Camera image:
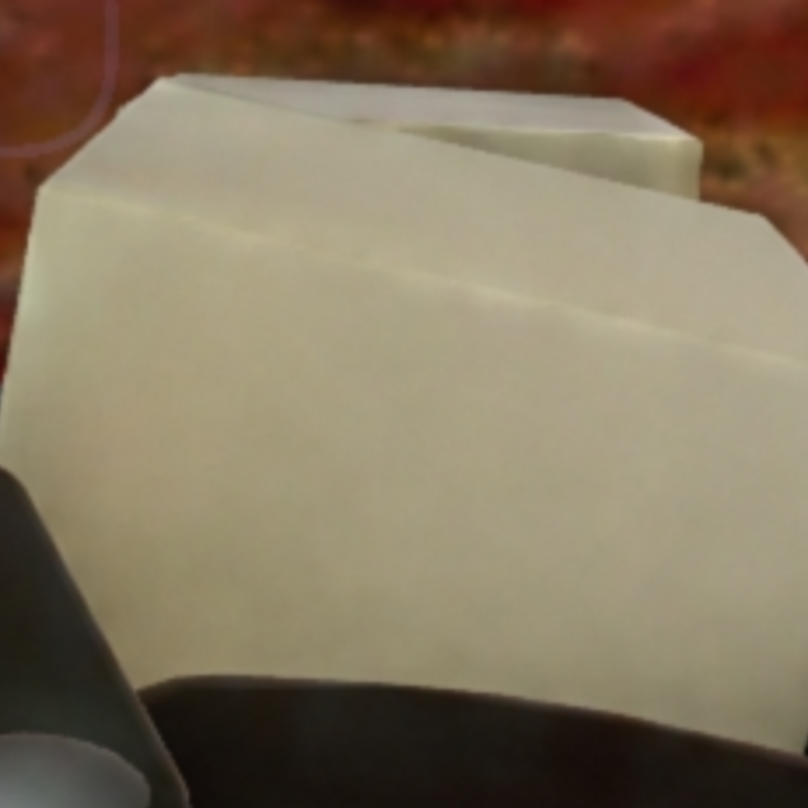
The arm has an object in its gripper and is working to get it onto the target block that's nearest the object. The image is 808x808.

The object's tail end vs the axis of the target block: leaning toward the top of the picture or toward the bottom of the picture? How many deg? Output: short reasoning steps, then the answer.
Leading end at (396, 433)
50 mm back along its center line: (392, 639)
If it were straight, that would be at (401, 595)
The difference has a component of 44.8 px toward the bottom of the picture
At about 12.66 px/mm, that's 44.8 / 12.66 = 3.5 mm
Its tail end leans asin(3.5 / 50) = 4° that way, so its leading end points toward the top of the picture
Answer: 4° down
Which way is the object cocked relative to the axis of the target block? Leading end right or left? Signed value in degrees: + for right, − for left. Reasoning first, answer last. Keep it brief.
Leading end at (396, 433)
50 mm back along its center line: (392, 639)
If it were straight, that would be at (401, 595)
The difference has a component of 9.7 px left
At about 13.36 px/mm, that's 9.7 / 13.36 = 0.7 mm
Its tail end leans asin(0.7 / 50) = 1° that way, so its leading end points right
Answer: 1
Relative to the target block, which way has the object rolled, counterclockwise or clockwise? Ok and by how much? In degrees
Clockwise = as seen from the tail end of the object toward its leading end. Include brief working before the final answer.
Across its leading end, its midline runs from (101, 367) to (684, 497)
Matched to the target block, that would run from (96, 415) to (694, 450)
So it's rolled about 10° clockwise
Answer: 10° clockwise
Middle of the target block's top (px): (394, 411)
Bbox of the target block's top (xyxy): [99, 100, 708, 699]
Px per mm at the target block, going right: 9.5
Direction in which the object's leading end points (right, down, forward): [0.00, -0.30, 0.96]
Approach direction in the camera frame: [-0.01, -0.23, 0.97]
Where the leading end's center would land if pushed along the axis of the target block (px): (395, 413)
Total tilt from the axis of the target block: 4°
